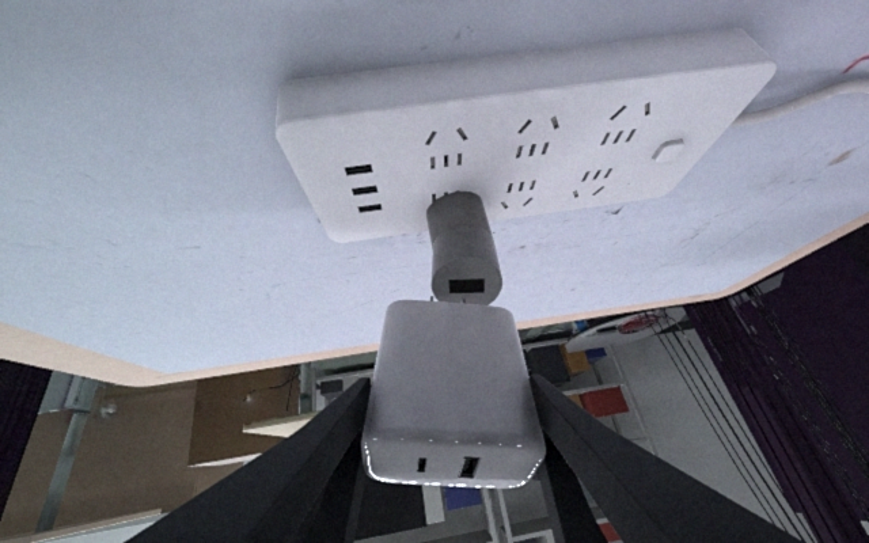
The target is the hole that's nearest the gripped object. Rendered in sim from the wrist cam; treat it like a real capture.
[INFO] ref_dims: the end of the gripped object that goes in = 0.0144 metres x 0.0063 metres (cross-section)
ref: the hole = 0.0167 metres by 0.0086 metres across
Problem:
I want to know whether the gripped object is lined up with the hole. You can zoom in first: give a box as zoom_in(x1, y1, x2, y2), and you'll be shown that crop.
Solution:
zoom_in(340, 210, 560, 430)
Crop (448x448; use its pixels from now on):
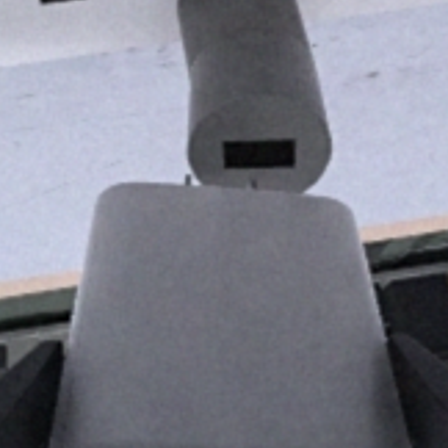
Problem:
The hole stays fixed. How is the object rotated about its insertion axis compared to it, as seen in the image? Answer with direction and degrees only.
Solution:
clockwise 9 degrees
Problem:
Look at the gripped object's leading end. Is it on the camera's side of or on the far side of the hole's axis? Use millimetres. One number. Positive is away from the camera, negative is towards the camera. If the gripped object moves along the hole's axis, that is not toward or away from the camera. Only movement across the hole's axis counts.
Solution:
-6
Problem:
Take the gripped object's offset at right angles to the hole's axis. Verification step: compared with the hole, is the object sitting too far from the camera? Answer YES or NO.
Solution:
NO
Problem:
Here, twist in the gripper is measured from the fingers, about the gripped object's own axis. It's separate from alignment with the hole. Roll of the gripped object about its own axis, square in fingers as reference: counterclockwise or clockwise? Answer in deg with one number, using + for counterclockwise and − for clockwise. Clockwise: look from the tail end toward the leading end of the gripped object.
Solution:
-8
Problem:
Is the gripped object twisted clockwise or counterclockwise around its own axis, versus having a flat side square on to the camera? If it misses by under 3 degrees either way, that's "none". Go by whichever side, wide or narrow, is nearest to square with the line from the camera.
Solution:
clockwise
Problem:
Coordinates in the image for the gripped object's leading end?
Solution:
(219, 181)
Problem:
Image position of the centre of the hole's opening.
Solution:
(259, 154)
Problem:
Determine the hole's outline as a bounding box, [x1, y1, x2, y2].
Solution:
[221, 138, 296, 169]
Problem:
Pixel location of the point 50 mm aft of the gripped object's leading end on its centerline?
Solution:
(224, 407)
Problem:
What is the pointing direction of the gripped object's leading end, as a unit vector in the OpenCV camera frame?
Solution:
[0.01, -0.61, 0.79]
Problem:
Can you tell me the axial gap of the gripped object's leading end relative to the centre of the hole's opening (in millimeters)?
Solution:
15 mm
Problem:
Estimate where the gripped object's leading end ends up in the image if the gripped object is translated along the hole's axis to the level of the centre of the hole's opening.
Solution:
(218, 137)
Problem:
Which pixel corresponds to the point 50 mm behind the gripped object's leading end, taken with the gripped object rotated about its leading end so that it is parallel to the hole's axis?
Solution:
(220, 407)
